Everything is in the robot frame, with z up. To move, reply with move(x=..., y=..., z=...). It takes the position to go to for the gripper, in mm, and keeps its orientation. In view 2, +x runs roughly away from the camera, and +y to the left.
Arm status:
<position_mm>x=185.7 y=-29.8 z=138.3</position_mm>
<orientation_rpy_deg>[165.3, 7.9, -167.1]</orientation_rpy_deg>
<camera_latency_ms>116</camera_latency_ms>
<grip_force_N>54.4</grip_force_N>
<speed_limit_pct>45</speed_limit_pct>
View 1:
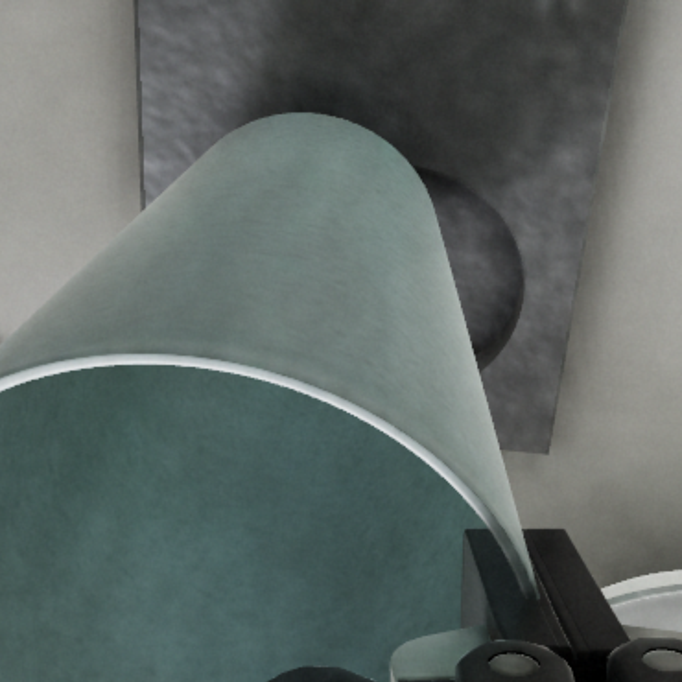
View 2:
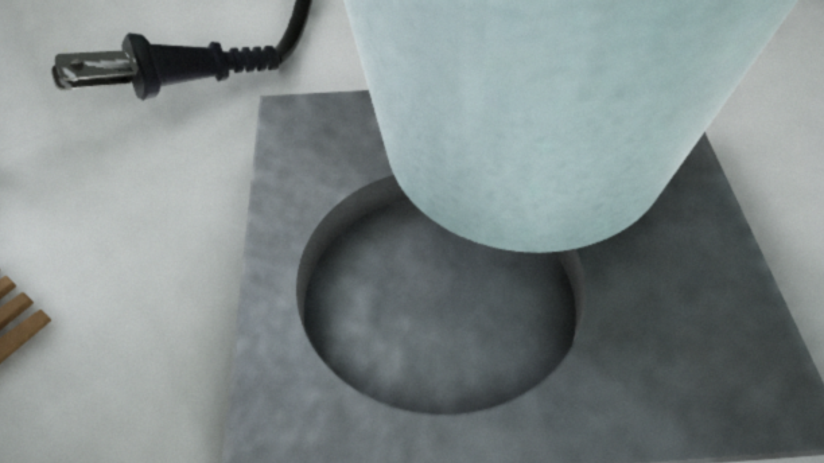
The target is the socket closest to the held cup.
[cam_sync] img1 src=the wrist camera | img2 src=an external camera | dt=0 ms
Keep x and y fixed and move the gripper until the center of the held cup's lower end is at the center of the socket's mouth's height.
move(x=185.7, y=-29.8, z=120.2)
